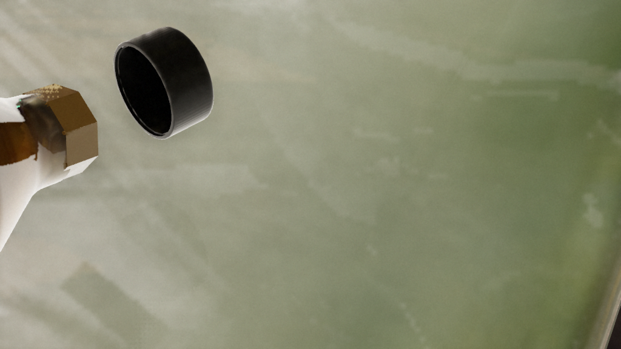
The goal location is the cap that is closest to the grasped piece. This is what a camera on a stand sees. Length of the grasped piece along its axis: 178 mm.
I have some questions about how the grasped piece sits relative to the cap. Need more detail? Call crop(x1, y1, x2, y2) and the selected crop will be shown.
crop(0, 0, 310, 310)
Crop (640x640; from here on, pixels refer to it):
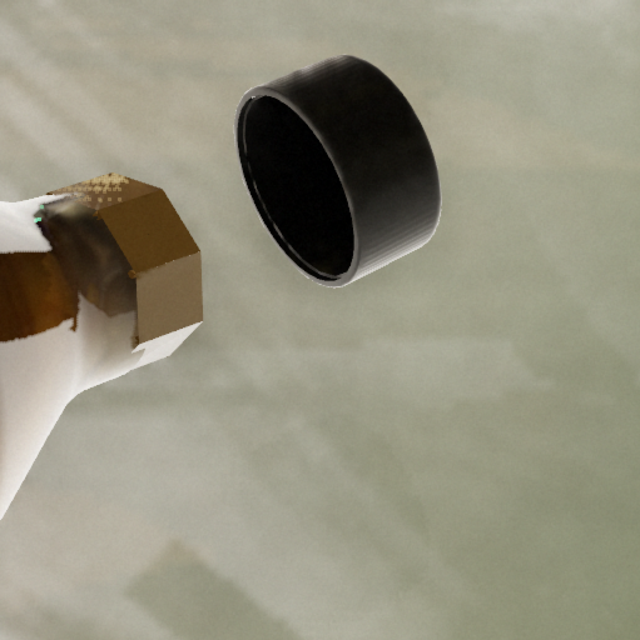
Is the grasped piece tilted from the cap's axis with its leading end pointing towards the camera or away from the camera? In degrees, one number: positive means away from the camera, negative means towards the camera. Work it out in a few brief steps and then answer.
If it were straight, the grasped piece would be seen about 68° from end-on
It's seen about 52° from end-on
Its rear end leans 68 - 52 = 16° towards the camera, so its leading end points away from the camera
Answer: 16
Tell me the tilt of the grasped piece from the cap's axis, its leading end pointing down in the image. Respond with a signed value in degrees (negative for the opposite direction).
5
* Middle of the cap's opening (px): (296, 189)
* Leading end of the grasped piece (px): (142, 264)
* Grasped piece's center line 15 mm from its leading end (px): (56, 291)
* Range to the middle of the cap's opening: 42.3 cm
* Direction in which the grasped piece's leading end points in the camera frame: [0.63, -0.27, 0.73]
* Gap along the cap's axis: 25.9 mm
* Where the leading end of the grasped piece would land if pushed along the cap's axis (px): (299, 193)
